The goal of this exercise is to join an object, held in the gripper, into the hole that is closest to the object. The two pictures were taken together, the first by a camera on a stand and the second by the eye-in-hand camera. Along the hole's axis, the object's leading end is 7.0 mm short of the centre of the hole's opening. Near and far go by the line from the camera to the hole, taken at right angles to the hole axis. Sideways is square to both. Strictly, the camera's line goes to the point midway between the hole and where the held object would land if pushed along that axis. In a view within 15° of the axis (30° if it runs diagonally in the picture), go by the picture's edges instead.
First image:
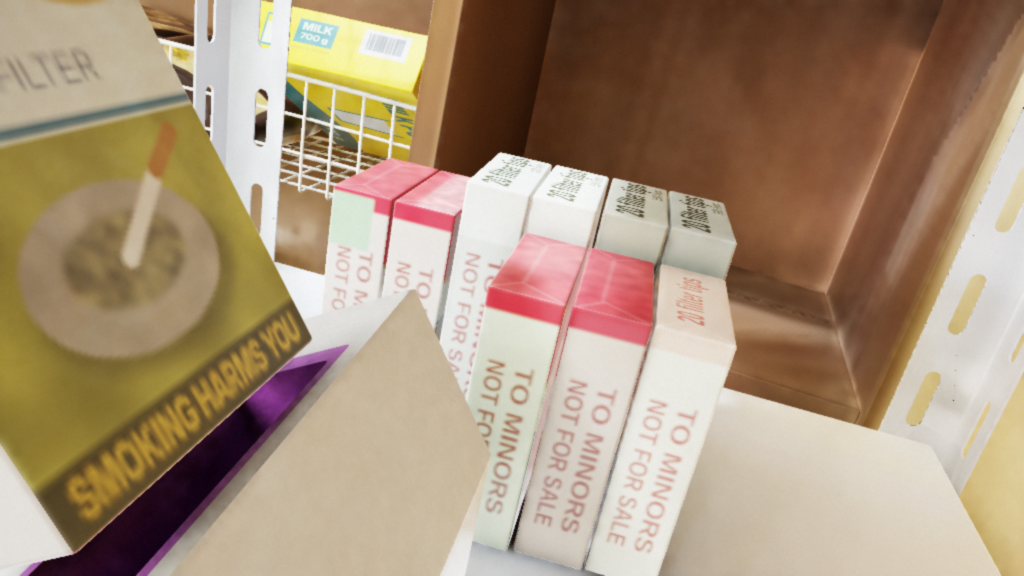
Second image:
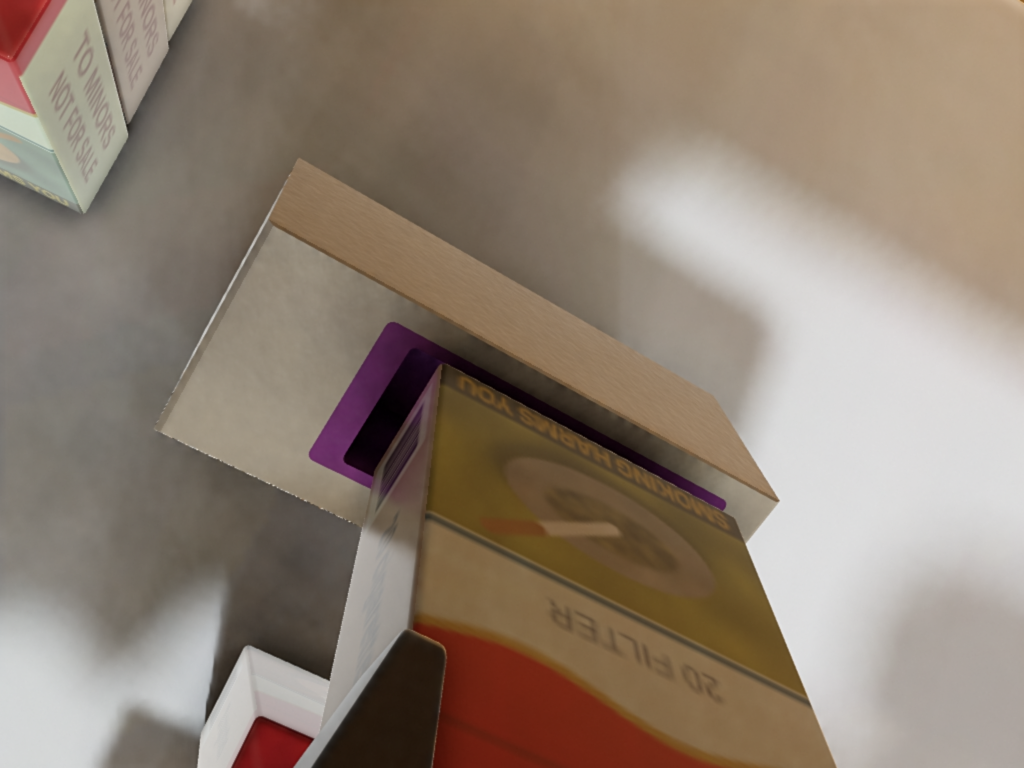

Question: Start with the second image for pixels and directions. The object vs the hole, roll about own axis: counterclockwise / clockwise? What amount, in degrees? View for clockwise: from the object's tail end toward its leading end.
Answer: Counterclockwise, 1°
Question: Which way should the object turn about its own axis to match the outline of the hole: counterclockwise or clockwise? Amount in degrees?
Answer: Clockwise, 1°
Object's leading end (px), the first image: [166, 439]
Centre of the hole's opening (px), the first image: [187, 465]
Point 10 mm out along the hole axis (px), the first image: [154, 413]
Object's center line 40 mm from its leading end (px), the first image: [17, 189]
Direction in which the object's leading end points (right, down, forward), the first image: [0.38, 0.89, 0.26]
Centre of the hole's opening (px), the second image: [523, 480]
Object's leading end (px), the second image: [557, 494]
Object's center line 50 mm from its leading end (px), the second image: [582, 709]
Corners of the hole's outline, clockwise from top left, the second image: [412, 345], [698, 499], [621, 598], [340, 461]
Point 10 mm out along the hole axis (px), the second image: [529, 511]
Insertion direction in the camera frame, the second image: [-0.08, -0.40, 0.91]
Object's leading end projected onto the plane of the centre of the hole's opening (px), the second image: [552, 473]
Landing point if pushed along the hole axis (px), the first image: [190, 476]
